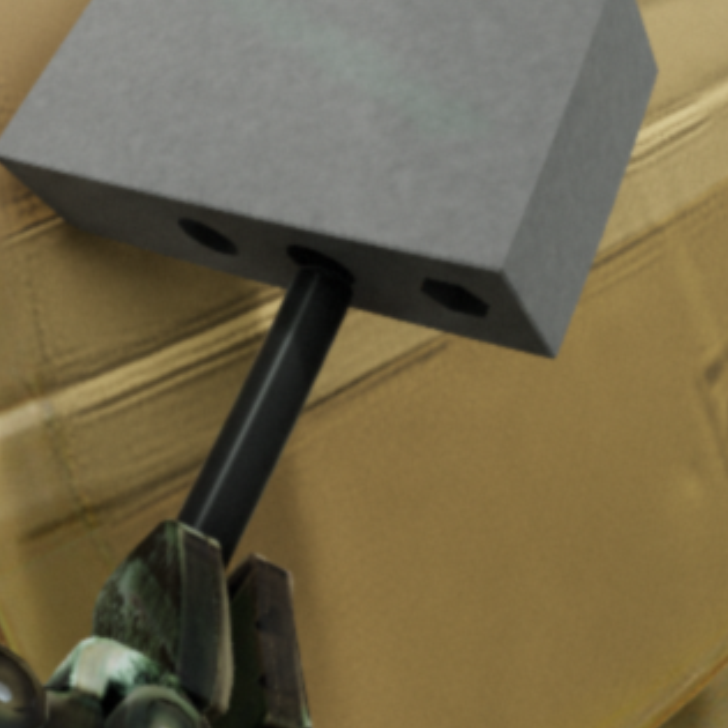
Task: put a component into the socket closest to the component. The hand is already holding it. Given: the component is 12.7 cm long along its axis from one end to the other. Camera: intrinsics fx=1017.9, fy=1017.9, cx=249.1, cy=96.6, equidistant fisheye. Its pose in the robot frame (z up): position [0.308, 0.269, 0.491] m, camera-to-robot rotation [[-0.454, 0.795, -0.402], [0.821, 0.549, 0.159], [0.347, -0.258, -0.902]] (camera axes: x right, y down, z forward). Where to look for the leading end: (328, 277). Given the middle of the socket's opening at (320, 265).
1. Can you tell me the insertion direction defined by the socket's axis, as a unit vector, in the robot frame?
[-1.00, 0.00, 0.00]
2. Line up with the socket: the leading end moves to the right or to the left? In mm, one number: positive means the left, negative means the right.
2
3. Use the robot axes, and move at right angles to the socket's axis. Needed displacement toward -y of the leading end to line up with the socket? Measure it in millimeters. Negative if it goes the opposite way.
2
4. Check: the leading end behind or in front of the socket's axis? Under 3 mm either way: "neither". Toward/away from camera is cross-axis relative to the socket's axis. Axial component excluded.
neither
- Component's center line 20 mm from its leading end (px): (280, 380)
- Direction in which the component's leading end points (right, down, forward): [0.42, -0.78, 0.47]
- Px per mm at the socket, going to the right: 5.9
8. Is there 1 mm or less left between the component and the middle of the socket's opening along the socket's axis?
Yes
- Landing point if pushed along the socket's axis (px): (330, 273)
